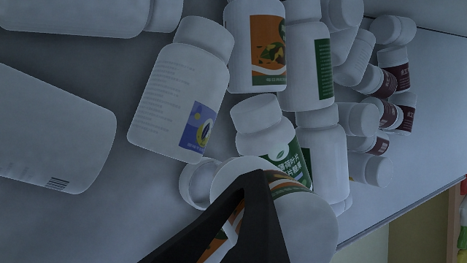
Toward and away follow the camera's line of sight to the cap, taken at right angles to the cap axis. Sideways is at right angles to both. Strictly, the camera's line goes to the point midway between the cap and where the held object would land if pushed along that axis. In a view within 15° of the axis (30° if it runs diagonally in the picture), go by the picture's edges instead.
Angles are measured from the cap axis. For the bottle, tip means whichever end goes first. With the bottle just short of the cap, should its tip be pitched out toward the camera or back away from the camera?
Out toward the camera
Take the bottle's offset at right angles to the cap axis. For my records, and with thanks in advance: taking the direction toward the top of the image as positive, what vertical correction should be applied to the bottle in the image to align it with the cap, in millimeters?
-10.2 mm
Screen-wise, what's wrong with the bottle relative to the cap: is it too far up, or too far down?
It's too far up on the screen.
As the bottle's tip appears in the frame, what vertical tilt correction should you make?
Tip tilted down
